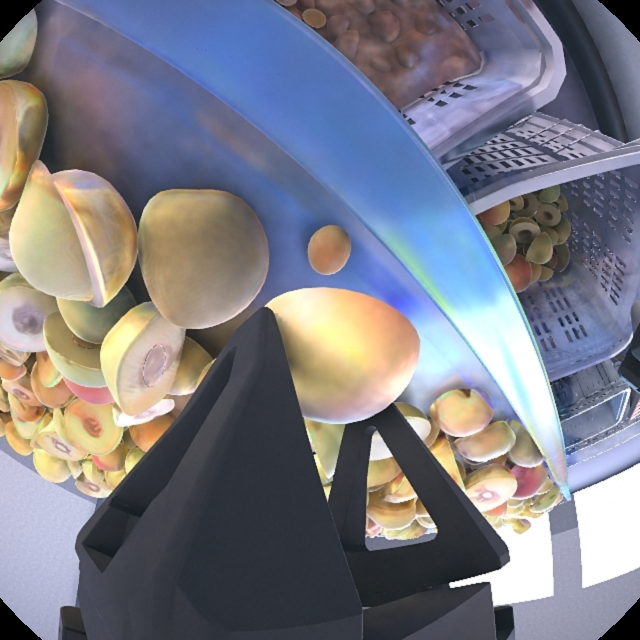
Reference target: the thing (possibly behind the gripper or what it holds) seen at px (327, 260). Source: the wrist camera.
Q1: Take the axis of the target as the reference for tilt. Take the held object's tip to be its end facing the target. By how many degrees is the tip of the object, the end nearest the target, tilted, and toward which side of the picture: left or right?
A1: 5° to the right

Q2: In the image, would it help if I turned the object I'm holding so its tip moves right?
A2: No

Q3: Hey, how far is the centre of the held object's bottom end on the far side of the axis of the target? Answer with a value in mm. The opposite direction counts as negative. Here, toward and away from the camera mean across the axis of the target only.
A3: 10.4

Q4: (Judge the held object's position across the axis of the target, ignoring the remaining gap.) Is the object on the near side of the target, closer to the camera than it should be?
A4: No

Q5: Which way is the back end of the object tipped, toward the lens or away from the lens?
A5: Away from the lens

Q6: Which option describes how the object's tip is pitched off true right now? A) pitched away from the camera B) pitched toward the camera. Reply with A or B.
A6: B
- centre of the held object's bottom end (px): [335, 345]
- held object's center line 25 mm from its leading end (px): [324, 415]
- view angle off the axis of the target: 35 deg
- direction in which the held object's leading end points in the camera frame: [0.17, -0.78, 0.61]
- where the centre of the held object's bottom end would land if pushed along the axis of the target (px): [339, 282]
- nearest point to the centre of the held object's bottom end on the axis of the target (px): [320, 323]
